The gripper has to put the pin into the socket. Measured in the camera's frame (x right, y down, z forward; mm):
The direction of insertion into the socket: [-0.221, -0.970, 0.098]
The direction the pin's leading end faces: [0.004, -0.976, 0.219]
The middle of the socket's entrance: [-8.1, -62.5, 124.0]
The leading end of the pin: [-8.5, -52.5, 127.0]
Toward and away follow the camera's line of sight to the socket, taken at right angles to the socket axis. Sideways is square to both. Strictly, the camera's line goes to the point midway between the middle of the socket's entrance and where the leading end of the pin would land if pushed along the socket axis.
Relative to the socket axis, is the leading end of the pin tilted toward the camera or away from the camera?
away

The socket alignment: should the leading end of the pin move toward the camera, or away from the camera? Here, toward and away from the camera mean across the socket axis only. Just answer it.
toward

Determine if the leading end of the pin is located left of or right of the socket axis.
left

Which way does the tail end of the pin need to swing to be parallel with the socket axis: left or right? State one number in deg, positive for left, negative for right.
-12
